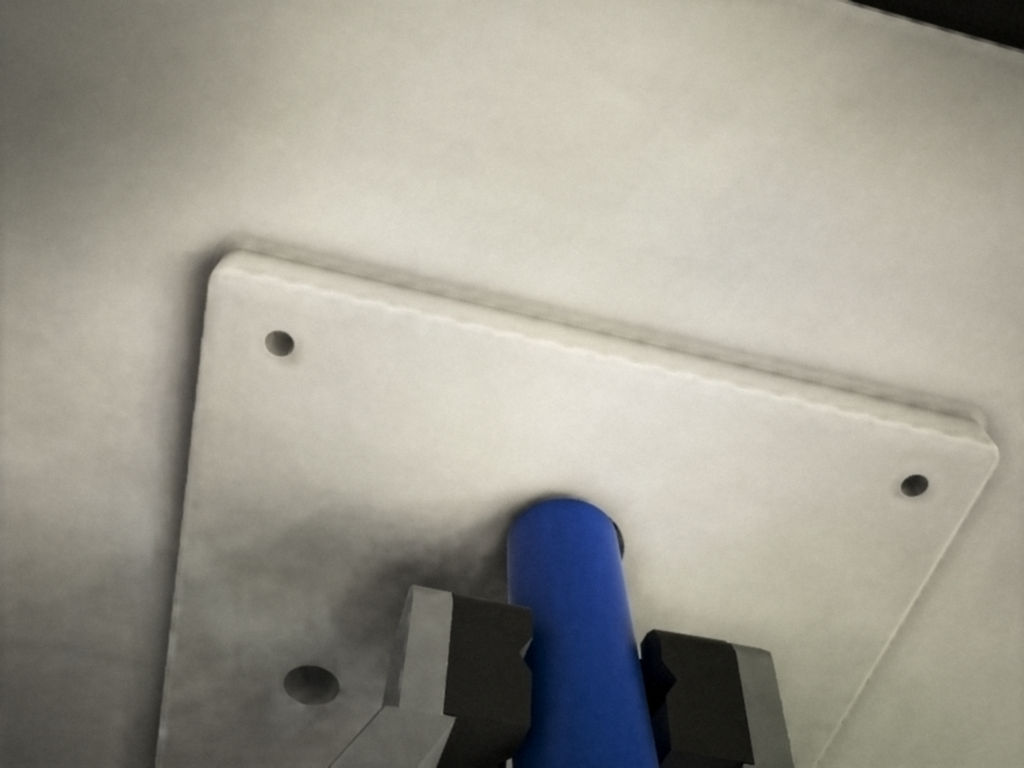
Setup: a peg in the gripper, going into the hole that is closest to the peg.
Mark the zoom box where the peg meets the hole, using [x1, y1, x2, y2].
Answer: [320, 268, 820, 768]
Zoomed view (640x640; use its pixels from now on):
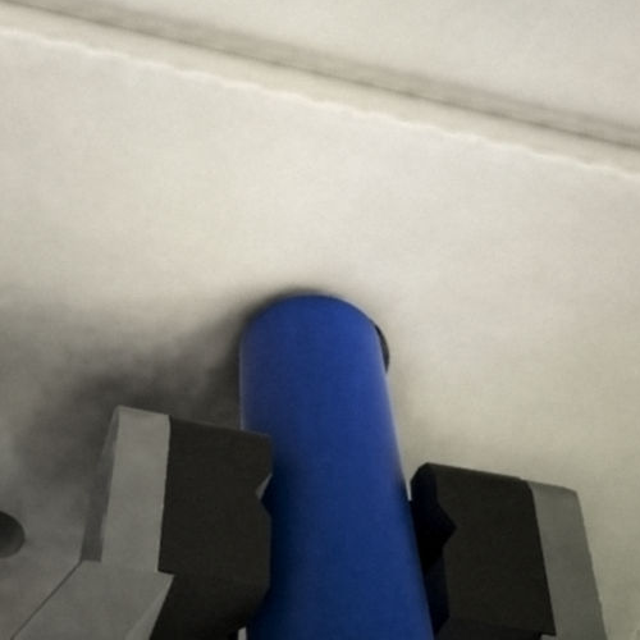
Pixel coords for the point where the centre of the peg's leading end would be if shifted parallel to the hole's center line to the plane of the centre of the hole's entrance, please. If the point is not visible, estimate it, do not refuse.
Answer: [309, 341]
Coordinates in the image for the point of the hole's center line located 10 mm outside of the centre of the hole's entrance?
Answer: [317, 420]
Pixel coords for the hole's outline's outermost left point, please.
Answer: [239, 365]
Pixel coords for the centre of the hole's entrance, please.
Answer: [313, 361]
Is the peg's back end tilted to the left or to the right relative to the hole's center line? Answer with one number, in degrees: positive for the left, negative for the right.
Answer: -2
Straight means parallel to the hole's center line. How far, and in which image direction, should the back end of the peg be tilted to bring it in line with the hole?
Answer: 2° to the left
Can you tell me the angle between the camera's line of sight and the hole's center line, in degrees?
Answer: 39
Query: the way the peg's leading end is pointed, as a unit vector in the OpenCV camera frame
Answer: [-0.02, -0.49, 0.87]
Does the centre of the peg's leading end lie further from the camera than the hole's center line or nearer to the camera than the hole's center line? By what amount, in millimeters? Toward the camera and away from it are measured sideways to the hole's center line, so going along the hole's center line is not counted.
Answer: 3.0 mm nearer
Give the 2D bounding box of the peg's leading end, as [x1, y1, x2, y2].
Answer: [239, 292, 379, 404]
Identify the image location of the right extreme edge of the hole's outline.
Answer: [388, 357]
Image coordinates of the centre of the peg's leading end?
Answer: [309, 349]
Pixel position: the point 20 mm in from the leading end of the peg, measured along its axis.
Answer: [322, 475]
